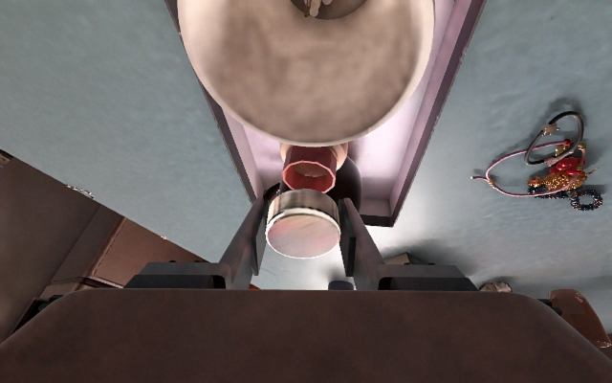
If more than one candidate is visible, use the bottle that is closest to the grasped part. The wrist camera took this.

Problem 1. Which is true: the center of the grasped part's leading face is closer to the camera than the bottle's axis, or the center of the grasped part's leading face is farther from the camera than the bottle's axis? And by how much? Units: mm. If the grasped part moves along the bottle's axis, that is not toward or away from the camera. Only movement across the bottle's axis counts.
Closer, 0.5 mm
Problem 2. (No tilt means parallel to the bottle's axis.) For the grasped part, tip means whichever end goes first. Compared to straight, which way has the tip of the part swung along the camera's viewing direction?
Away from the camera
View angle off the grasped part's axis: 48°
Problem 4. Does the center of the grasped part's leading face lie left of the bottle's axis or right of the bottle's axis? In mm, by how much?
Right, 0.3 mm
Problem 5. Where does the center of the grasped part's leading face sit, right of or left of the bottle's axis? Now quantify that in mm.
Right, 0.3 mm
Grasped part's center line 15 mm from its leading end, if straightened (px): (300, 235)
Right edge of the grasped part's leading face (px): (337, 215)
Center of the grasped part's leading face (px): (303, 212)
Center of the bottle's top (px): (308, 179)
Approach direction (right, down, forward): [0.13, -0.80, 0.58]
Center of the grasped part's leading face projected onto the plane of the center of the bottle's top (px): (308, 178)
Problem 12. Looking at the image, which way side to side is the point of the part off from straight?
Left
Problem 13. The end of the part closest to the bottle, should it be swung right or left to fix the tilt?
It should be swung right.
